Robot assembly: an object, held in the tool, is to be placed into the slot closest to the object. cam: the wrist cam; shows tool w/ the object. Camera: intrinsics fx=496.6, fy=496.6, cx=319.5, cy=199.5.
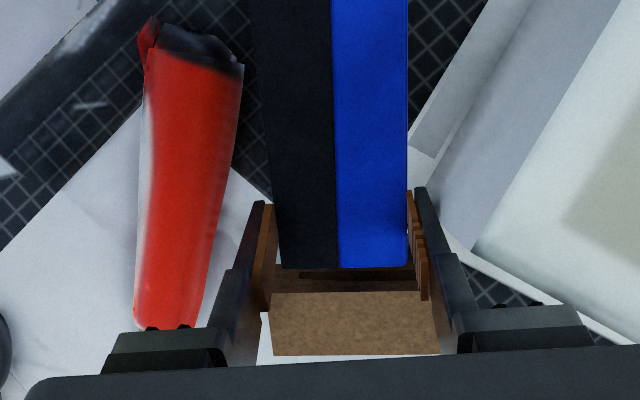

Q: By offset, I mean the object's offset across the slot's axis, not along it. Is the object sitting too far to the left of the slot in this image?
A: Yes
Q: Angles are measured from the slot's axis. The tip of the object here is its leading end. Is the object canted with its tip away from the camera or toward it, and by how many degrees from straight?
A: Tip toward the camera, 5°
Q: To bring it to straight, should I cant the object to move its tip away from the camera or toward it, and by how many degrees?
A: Tip away from the camera, 5°
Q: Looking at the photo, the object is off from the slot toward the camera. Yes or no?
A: Yes
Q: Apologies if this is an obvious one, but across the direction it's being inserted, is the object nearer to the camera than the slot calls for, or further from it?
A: nearer
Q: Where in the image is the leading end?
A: (342, 267)
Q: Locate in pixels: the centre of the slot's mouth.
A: (360, 276)
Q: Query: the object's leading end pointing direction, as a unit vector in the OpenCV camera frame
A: [0.06, 0.92, 0.40]
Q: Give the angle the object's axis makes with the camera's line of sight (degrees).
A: 59°
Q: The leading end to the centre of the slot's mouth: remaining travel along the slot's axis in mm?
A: 7.5 mm
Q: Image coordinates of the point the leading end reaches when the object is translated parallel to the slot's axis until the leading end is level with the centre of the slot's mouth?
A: (343, 283)
